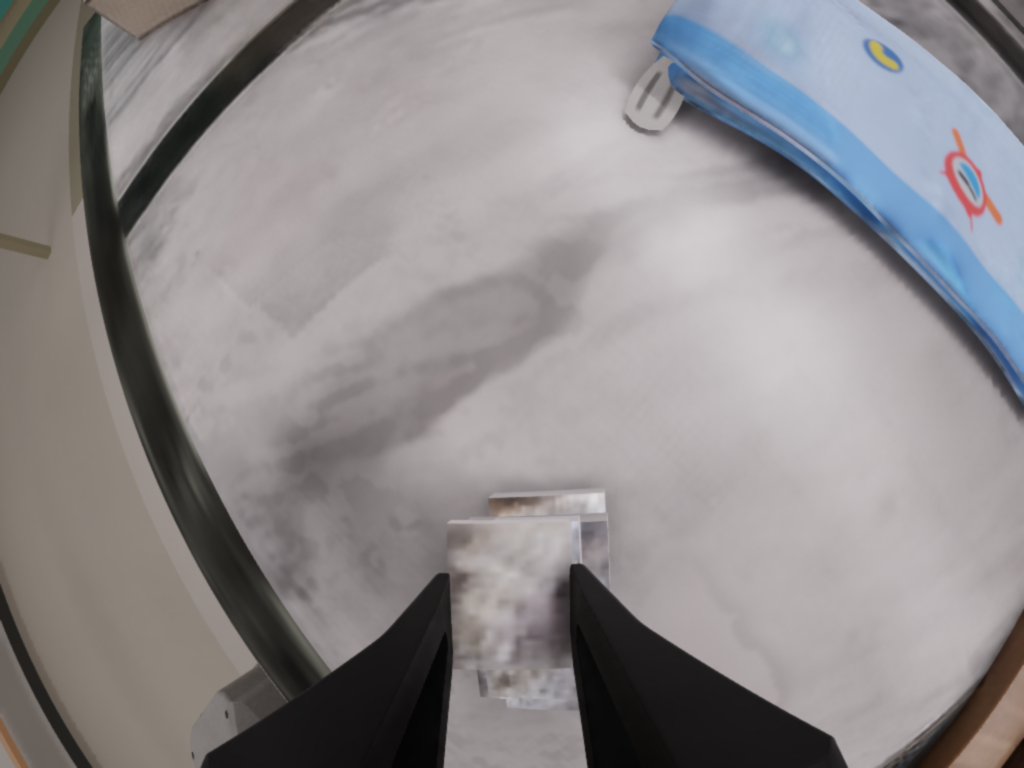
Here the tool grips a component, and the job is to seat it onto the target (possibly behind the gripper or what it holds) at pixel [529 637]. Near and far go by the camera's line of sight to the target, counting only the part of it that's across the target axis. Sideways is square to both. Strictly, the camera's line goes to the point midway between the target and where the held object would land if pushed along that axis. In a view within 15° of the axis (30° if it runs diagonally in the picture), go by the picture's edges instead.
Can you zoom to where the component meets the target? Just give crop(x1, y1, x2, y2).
crop(180, 218, 730, 768)
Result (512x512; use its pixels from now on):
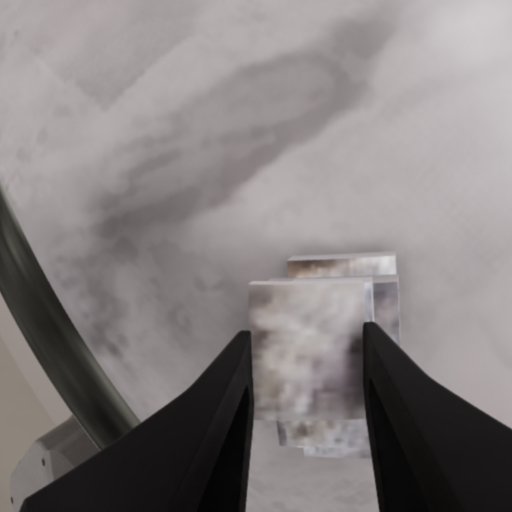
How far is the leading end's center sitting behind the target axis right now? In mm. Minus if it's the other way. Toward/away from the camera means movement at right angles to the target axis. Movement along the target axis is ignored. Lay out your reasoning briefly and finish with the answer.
Leading end at (307, 347), target at (325, 390)
Gap along the axis ≈ 26.4 mm
Pushed straight on, it lands at (324, 317)
Its miss has a component of 66.7 px toward the viewer
Scale that way ≈ 2.55 px/mm
Offset = 66.7 / 2.55 = 26.2 mm
=> -26.2
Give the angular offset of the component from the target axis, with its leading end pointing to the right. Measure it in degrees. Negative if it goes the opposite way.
-8
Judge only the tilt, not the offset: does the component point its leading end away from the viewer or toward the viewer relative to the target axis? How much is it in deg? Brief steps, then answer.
Leading end at (307, 347)
10 mm back along its center line: (307, 357)
If it were straight, that would be at (298, 362)
The difference has a component of 7.3 px toward the viewer
At about 3.35 px/mm, that's 7.3 / 3.35 = 2.2 mm
Its back end leans asin(2.2 / 10) = 13° that way, so its leading end points away from the viewer
=> 13° away
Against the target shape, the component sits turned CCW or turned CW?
CW
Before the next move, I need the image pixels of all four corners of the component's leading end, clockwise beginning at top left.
(252, 281), (360, 279), (360, 407), (255, 408)
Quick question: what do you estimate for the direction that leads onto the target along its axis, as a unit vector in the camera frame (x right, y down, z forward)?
[0.21, 0.04, 0.98]
